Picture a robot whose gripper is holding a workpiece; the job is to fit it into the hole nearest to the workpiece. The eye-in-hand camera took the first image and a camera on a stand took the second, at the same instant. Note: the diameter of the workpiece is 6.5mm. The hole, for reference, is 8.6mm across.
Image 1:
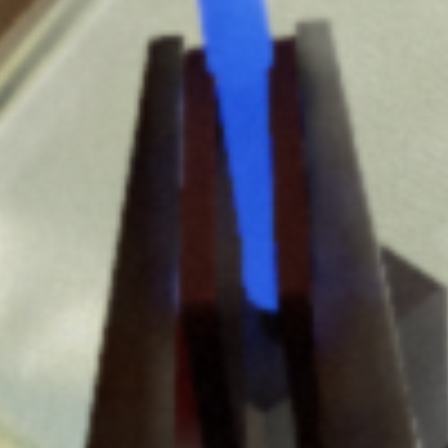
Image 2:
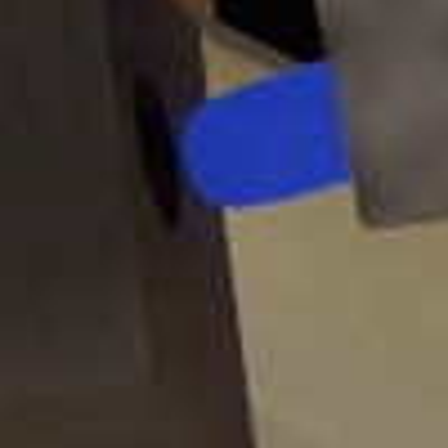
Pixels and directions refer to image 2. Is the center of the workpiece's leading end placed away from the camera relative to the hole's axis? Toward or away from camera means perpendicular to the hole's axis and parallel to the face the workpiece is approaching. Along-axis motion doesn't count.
Yes
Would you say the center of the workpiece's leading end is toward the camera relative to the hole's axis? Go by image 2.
No
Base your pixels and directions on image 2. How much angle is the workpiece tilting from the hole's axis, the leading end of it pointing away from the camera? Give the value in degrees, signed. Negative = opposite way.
+1
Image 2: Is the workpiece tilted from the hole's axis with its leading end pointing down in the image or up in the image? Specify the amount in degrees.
4 degrees down
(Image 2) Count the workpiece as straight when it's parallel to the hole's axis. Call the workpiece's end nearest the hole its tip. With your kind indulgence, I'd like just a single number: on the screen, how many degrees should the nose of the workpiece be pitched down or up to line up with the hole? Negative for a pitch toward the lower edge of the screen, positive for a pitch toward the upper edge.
+4°
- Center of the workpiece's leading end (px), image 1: [275, 297]
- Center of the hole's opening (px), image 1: [297, 317]
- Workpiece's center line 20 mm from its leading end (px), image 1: [255, 163]
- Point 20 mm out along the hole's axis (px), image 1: [282, 176]
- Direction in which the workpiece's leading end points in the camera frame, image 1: [0.11, 0.72, 0.68]
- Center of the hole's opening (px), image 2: [157, 150]
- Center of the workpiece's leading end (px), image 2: [192, 163]
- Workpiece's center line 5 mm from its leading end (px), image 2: [282, 137]
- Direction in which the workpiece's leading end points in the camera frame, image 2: [-0.93, 0.23, 0.27]
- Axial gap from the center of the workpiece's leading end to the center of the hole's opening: 0.10 cm
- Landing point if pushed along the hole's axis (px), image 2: [173, 167]
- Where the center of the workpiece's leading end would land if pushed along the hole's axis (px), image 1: [276, 303]
